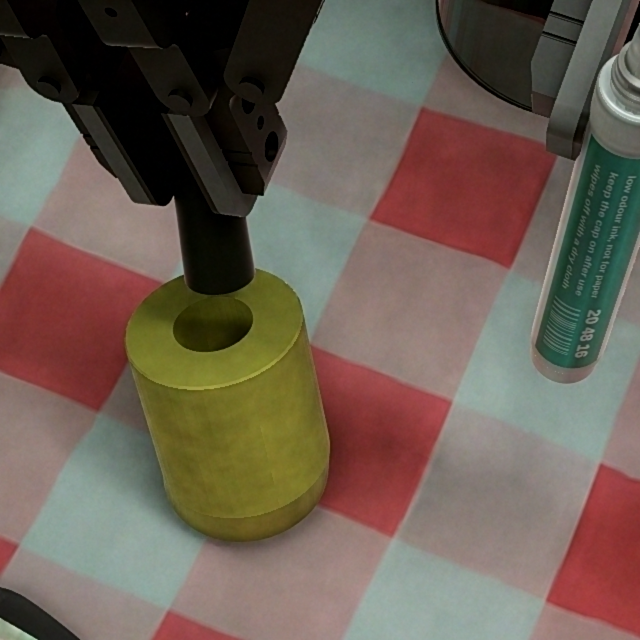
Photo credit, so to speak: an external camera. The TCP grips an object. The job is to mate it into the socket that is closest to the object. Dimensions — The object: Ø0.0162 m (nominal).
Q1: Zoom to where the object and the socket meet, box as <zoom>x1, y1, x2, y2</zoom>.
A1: <zoom>100, 160, 310, 370</zoom>
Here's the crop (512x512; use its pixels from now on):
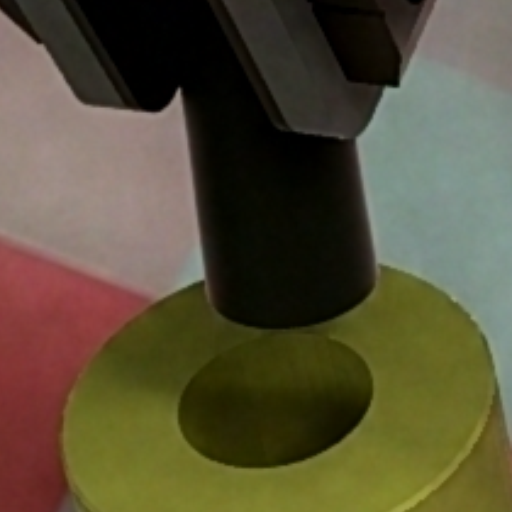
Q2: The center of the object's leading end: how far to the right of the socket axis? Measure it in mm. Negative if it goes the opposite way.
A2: 4.2
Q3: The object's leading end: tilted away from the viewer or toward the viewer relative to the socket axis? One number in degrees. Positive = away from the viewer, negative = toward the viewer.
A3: -10
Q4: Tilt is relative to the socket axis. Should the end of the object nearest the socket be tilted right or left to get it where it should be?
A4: right
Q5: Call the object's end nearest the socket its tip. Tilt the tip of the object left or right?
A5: Right
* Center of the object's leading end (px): (293,286)
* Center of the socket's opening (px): (275,399)
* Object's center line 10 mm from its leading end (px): (279,193)
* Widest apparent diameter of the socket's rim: 199 px
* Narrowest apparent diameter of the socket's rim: 130 px
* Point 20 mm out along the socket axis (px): (235,241)
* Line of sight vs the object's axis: 60°
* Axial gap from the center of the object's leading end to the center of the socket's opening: 12.8 mm
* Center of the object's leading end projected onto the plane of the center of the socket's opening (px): (317,387)
